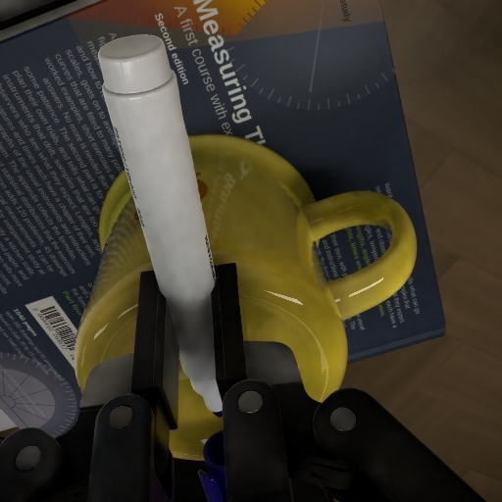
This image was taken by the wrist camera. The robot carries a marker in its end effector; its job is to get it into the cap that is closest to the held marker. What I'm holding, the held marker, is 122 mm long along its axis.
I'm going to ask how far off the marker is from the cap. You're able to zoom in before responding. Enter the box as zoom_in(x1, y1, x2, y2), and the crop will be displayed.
zoom_in(160, 350, 300, 490)
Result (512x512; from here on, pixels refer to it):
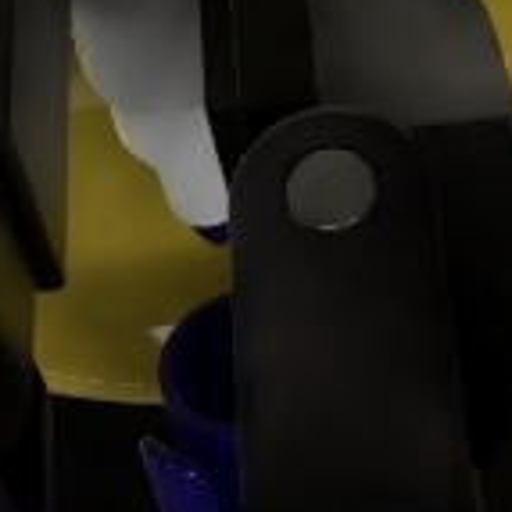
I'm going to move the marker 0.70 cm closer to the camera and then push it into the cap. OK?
No. Swing the marker's back end 7° farther from the camera, pivoting on its leading end. Then make that move, and guide it straight in.
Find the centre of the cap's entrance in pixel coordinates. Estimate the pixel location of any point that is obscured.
(244, 358)
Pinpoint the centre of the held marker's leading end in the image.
(220, 240)
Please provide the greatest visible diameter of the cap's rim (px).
151 px
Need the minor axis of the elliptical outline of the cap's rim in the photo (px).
121 px
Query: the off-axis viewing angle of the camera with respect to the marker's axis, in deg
35°
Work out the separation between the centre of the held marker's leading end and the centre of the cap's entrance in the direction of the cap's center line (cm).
0.76 cm
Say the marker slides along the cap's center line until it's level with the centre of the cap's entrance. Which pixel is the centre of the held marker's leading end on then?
(234, 295)
